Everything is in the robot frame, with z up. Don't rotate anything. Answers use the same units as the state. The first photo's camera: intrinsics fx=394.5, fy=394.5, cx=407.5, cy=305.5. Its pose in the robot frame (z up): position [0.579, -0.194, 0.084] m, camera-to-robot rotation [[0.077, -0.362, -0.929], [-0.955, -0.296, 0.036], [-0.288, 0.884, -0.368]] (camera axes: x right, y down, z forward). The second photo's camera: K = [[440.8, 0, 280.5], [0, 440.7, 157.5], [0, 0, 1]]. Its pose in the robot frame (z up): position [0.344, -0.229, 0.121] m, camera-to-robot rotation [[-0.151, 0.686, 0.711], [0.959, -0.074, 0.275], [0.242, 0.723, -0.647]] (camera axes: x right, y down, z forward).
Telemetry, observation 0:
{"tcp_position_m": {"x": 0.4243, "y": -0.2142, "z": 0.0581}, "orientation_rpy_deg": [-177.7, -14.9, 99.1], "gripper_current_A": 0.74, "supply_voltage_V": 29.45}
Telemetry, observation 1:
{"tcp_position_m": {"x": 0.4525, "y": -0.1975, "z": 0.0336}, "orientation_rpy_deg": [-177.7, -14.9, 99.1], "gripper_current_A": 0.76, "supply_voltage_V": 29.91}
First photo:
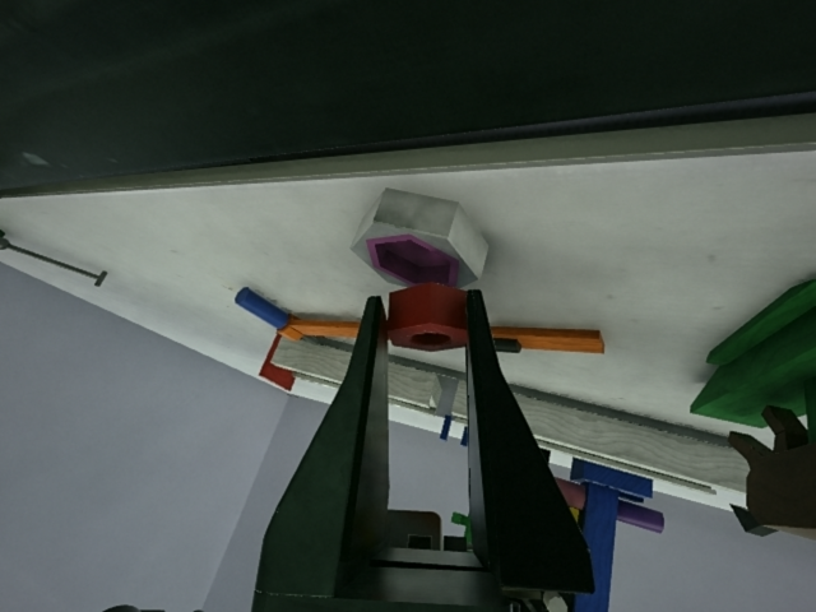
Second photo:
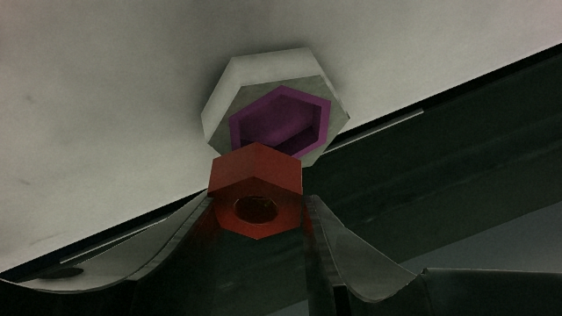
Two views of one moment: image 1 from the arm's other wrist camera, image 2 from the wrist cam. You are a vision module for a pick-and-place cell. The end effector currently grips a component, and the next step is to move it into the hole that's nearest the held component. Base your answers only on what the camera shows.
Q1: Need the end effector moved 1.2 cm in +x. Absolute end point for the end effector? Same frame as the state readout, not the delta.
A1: {"x": 0.4645, "y": -0.1975, "z": 0.0336}

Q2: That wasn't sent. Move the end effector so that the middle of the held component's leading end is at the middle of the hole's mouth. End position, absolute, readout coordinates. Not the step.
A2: {"x": 0.4469, "y": -0.1869, "z": 0.0187}
